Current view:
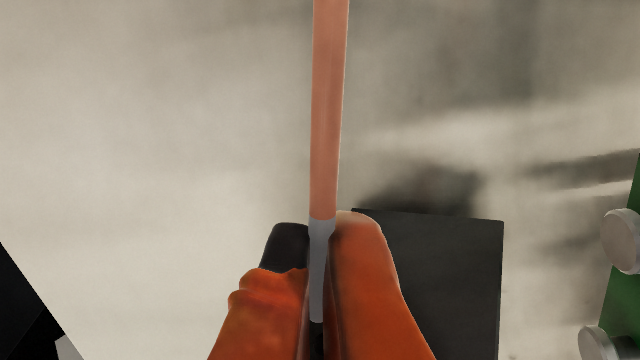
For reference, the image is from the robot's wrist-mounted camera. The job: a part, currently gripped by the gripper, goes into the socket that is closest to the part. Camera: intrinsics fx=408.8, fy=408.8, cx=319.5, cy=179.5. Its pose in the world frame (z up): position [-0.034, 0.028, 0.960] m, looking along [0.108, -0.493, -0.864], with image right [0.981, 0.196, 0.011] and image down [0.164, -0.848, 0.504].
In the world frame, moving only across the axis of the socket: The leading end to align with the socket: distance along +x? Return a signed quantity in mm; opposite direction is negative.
0.4
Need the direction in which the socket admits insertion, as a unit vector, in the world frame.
[0.36, -0.93, 0.00]
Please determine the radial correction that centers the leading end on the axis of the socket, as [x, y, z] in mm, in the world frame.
[0.4, 0.2, -0.1]
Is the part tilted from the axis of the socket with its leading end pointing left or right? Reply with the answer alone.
Left
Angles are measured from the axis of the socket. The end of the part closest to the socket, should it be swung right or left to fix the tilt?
It should be swung right.
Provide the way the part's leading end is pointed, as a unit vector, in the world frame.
[0.16, -0.99, 0.00]
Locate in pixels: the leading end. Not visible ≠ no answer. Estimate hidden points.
(317, 317)
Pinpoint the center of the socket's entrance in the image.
(326, 343)
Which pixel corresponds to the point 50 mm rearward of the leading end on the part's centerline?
(328, 62)
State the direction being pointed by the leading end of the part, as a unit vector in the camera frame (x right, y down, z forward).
[-0.03, 0.86, 0.51]
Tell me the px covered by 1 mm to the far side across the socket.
4.0
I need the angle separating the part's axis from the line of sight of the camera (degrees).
41.1 degrees
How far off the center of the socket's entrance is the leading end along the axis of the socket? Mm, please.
8.0 mm
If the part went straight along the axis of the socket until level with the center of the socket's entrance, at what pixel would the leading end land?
(324, 343)
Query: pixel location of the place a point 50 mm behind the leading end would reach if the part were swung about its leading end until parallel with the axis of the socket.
(253, 67)
